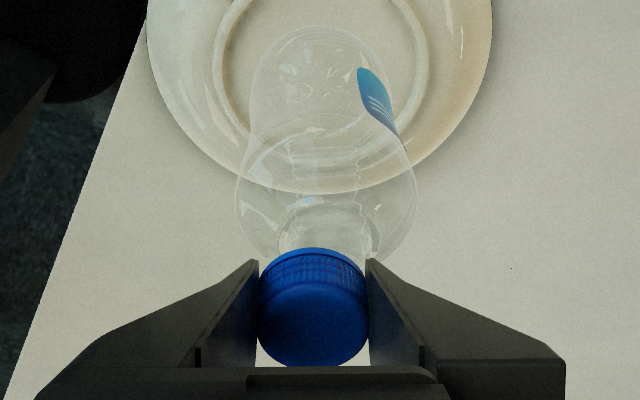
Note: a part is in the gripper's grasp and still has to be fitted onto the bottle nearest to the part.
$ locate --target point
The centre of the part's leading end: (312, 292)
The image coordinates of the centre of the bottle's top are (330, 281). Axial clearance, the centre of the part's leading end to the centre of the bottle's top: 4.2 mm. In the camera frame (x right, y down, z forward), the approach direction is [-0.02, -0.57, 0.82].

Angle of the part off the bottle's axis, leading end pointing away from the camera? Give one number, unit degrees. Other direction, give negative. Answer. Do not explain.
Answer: 4

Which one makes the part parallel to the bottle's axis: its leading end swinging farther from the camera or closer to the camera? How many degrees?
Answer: Closer, 4 deg

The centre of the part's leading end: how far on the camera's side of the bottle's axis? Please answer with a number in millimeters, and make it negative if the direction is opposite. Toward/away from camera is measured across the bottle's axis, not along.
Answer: -0.1

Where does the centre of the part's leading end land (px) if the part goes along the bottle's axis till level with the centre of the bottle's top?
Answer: (311, 282)

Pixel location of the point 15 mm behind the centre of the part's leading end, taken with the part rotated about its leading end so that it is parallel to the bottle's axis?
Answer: (312, 331)

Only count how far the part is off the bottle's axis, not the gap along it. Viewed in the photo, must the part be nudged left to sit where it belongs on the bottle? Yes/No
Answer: No

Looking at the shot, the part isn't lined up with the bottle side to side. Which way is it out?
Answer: Left

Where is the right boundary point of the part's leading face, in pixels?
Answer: (367, 289)

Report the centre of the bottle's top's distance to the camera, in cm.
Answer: 17.7 cm

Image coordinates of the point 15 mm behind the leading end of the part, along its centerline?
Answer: (313, 327)

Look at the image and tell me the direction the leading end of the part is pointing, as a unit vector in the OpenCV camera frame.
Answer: [-0.03, -0.51, 0.86]

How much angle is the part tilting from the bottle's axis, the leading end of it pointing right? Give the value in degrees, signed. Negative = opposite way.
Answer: 0
